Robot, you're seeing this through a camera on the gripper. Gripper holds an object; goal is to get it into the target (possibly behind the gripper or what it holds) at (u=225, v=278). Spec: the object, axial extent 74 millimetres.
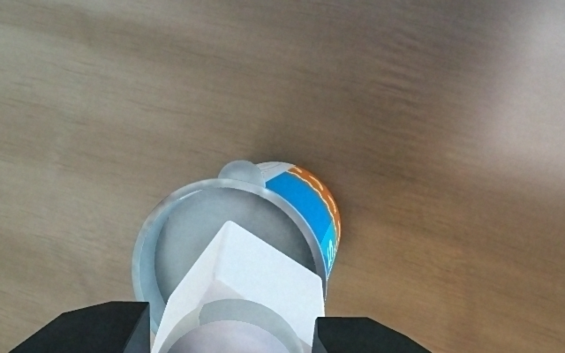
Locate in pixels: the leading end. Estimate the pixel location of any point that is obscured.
(247, 290)
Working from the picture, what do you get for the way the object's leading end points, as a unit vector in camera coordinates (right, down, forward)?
[-0.02, -0.02, 1.00]
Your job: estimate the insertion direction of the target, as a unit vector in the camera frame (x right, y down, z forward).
[0.19, -0.11, 0.98]
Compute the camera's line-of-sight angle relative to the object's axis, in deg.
14.7°
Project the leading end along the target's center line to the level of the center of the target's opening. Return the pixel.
(252, 283)
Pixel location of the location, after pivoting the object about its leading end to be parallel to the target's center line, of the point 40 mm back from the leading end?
(202, 348)
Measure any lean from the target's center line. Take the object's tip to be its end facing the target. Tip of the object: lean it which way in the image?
Right
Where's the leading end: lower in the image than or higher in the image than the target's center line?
Lower
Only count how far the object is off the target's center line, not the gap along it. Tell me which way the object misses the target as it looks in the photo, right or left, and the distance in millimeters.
Right, 9.3 millimeters
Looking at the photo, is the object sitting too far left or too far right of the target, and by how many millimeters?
Too far right, 9.3 mm
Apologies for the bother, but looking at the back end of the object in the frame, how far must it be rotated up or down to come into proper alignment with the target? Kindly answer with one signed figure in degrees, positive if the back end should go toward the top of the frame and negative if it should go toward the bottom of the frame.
-5.2°
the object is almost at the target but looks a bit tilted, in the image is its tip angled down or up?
its tip is angled down.
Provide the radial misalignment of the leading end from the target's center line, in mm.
9.4 mm
